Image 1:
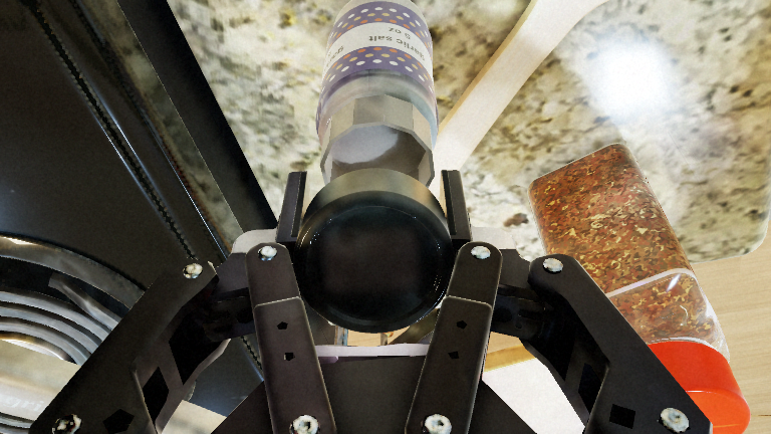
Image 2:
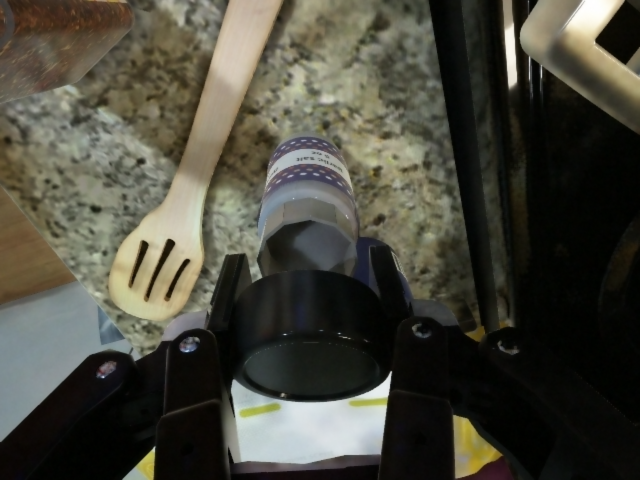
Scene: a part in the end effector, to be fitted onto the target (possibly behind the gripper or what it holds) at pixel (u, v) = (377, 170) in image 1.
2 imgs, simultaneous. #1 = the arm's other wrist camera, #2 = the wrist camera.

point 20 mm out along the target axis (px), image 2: [308, 294]
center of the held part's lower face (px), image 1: [376, 235]
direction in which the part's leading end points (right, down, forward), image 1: [0.00, -0.40, 0.92]
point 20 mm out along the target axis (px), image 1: [377, 207]
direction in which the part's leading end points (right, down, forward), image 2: [-0.05, -0.73, 0.68]
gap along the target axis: 30.7 mm
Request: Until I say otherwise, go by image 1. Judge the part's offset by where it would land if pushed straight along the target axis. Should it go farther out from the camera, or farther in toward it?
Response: Farther in toward the camera, 2.3 mm.
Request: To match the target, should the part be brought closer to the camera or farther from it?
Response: Closer
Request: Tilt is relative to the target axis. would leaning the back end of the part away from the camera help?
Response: yes
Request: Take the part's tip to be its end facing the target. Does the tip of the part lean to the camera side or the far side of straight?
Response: It leans to the far side, by 16.8°.
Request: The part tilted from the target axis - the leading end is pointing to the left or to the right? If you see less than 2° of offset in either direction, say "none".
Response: none
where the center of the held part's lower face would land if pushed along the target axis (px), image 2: [307, 257]
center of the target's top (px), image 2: [307, 262]
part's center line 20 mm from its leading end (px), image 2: [310, 371]
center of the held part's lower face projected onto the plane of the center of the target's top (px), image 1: [377, 175]
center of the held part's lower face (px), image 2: [308, 310]
